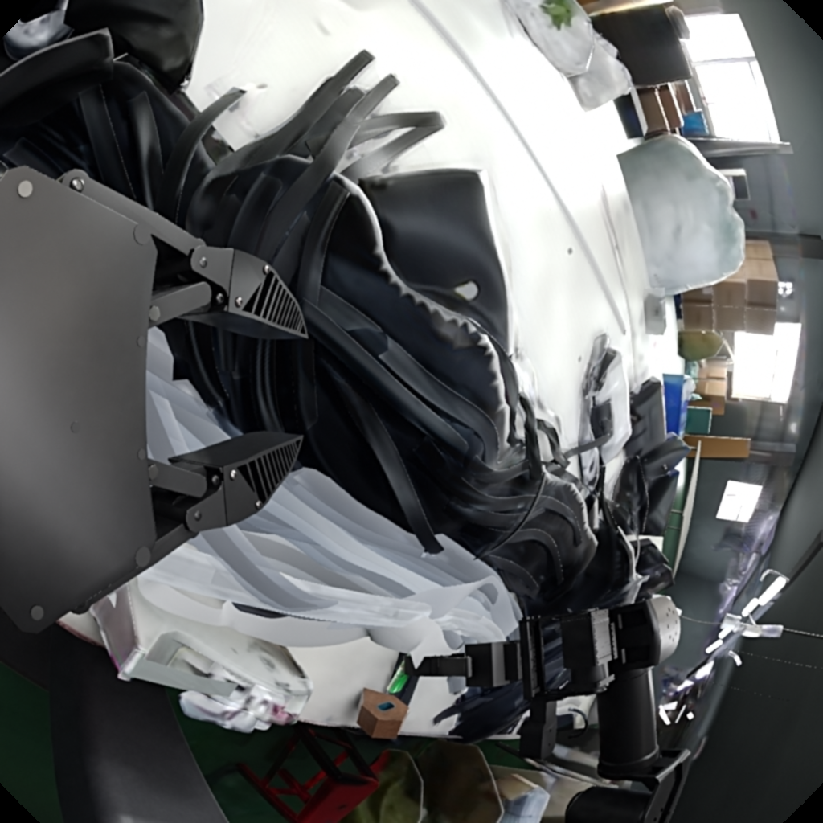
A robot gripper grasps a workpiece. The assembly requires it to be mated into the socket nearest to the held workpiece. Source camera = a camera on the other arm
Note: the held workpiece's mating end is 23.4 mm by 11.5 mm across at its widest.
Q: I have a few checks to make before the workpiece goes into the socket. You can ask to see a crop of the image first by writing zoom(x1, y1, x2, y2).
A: zoom(330, 640, 430, 740)
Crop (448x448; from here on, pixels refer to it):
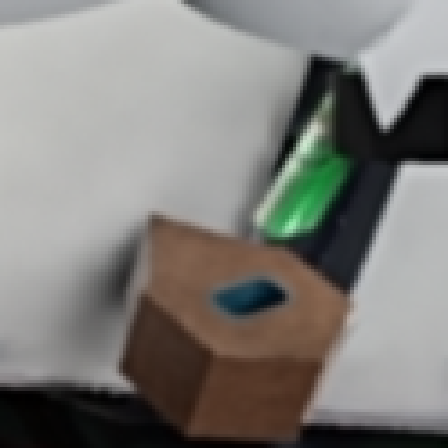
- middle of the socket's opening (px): (251, 297)
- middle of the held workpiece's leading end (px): (280, 228)
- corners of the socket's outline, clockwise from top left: (206, 294), (266, 275), (294, 299), (235, 319)
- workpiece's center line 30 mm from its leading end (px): (322, 160)
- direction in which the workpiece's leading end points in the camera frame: [-0.44, 0.88, -0.17]
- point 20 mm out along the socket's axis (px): (265, 254)
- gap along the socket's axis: 30.7 mm
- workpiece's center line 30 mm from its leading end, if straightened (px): (304, 158)
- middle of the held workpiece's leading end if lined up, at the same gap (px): (273, 230)
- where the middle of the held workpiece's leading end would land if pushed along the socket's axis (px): (257, 294)
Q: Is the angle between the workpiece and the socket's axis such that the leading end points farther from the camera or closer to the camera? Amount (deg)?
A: closer, 6 degrees
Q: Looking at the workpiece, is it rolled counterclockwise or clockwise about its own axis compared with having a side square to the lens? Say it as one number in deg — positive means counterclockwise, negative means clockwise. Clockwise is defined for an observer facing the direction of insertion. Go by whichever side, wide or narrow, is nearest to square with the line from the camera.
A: -24
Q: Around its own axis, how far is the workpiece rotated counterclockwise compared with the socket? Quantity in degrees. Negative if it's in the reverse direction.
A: +6
